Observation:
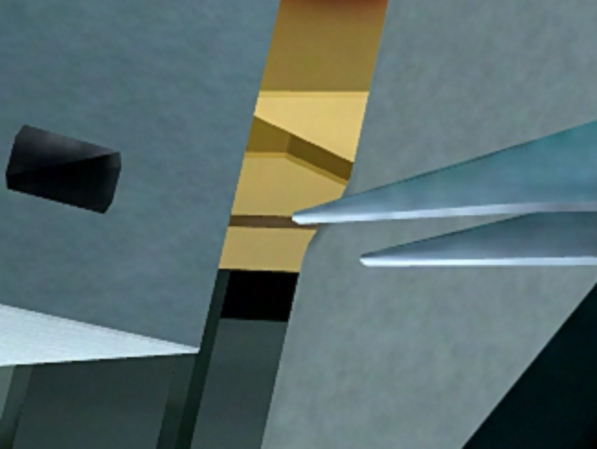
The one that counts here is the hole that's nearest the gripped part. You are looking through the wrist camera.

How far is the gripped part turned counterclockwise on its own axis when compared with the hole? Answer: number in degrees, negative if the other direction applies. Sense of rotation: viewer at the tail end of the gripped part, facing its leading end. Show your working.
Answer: Across its leading end, its midline runs from [329, 244] to [335, 233]
Matched to the hole, that would run from [330, 245] to [333, 232]
So it's rolled about 16° clockwise
Final answer: -16
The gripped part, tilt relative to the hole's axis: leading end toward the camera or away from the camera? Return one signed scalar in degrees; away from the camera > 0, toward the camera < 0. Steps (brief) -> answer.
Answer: If it were straight, the gripped part would be seen about 31° from end-on
It's seen about 31° from end-on
Its tail end leans 31 - 31 = 0°
Final answer: 0
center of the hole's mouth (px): [64, 169]
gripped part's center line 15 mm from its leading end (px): [472, 217]
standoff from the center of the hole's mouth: 34.1 mm
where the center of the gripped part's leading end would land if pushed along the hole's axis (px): [79, 271]
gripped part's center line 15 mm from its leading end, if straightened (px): [474, 220]
